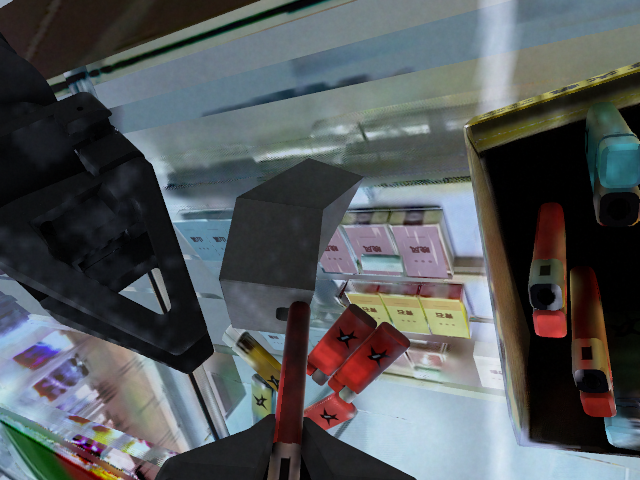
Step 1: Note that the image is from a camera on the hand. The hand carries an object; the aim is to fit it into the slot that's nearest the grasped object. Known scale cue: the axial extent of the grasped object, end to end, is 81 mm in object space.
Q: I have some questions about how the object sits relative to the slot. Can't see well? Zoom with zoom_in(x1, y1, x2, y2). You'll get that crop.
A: zoom_in(140, 170, 450, 480)
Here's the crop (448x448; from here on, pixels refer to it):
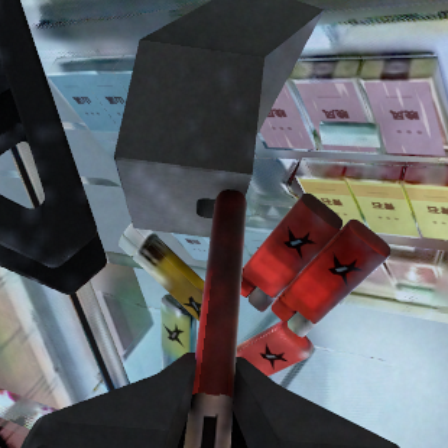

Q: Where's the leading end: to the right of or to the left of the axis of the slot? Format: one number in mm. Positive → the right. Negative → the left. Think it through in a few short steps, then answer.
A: Leading end at (229, 212), slot at (211, 209)
Gap along the axis ≈ 5.1 mm
Pushed straight in, it lands at (231, 197)
Its miss has a component of 17.9 px to the right
Scale that way ≈ 2.95 px/mm
Offset = 17.9 / 2.95 = 6.1 mm
Final answer: +6.1

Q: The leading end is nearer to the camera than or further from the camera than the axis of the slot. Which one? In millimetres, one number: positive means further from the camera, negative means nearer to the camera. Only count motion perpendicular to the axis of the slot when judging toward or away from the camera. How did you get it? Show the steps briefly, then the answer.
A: Leading end at (229, 212), slot at (211, 209)
Gap along the axis ≈ 5.1 mm
Pushed straight in, it lands at (231, 197)
Its miss has a component of 14.4 px nearer to the camera
Scale that way ≈ 0.87 px/mm
Offset = 14.4 / 0.87 = 16.6 mm
Final answer: -16.6

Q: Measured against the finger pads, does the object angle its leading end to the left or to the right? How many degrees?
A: right, 1°

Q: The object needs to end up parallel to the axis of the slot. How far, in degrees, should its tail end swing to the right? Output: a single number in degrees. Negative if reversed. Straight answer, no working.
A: 0

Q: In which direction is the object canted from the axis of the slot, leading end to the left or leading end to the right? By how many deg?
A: 0°

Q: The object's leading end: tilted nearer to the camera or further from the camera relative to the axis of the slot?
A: further

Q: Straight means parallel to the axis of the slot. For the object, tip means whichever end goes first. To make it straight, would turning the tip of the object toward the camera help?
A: Yes

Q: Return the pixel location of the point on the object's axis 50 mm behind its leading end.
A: (214, 359)

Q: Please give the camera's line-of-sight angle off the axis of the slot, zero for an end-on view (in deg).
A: 74°

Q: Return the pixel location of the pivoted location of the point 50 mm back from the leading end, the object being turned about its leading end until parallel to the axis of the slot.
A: (209, 381)

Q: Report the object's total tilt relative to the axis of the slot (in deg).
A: 25°
